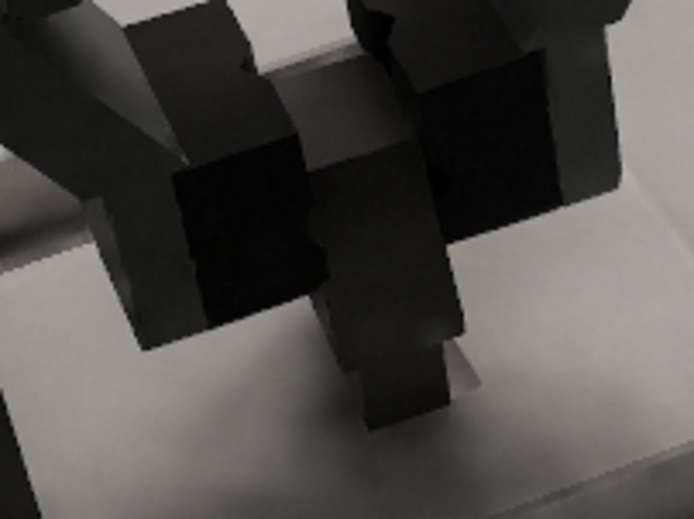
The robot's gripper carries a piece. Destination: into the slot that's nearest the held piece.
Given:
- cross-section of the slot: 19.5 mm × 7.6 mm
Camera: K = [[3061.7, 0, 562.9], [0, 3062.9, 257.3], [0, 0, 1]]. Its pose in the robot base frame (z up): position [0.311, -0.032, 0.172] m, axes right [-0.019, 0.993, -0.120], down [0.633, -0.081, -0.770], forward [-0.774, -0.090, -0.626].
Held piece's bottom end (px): (372, 334)
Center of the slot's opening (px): (395, 331)
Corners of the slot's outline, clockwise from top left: (312, 279), (397, 249), (482, 385), (392, 418)
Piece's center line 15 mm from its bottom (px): (352, 208)
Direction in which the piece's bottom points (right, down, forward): [0.06, 0.66, 0.75]
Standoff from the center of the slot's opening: 2 mm
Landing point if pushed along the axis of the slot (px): (376, 352)

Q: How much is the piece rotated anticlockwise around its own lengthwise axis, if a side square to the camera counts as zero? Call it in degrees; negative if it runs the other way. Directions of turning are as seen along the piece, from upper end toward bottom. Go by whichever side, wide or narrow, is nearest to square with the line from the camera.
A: 12

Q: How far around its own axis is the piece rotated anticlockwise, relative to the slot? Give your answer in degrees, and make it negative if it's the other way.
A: -3

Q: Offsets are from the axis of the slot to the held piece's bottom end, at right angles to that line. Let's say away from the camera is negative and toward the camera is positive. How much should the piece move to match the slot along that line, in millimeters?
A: -2 mm

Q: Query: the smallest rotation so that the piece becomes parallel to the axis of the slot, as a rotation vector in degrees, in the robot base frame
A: [4, -10, 0]

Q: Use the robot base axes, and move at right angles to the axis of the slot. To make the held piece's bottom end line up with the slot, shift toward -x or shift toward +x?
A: -x

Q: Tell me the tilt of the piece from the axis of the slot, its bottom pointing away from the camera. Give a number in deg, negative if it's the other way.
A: 10

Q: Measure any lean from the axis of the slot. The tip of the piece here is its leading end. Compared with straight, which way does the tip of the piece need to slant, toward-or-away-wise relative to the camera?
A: Toward the camera

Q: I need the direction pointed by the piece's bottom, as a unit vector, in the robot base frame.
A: [-0.17, -0.06, -0.98]

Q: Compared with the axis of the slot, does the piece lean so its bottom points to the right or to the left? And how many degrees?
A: 2° left
